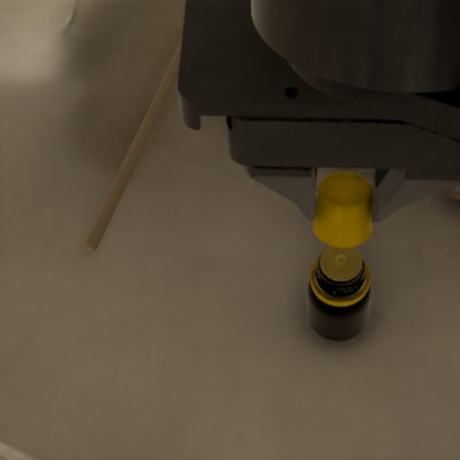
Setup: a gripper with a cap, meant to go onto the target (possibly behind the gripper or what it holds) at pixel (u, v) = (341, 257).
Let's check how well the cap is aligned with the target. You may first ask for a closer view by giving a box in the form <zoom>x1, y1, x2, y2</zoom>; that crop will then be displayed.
<zoom>300, 170, 430, 300</zoom>
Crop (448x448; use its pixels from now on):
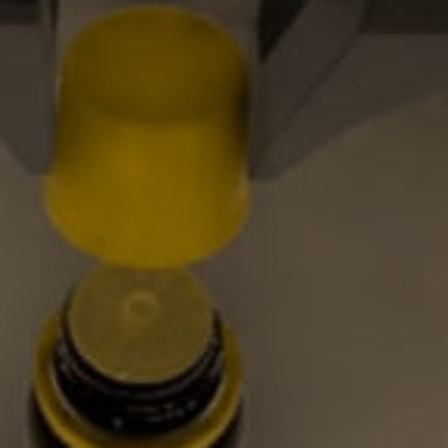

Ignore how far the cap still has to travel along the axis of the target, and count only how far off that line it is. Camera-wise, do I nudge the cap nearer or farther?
nearer

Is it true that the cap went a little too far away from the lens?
Yes

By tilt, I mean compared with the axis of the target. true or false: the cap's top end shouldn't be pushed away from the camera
true

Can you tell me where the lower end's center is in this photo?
(146, 194)

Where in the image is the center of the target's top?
(142, 302)

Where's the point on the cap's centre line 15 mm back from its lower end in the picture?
(154, 93)

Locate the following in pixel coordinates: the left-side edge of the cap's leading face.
(43, 187)

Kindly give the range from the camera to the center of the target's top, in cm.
39.0 cm

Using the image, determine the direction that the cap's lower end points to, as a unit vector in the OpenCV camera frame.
[0.02, 0.69, 0.72]

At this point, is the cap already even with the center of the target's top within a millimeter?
no

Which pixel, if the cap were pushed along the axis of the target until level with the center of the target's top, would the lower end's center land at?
(143, 242)
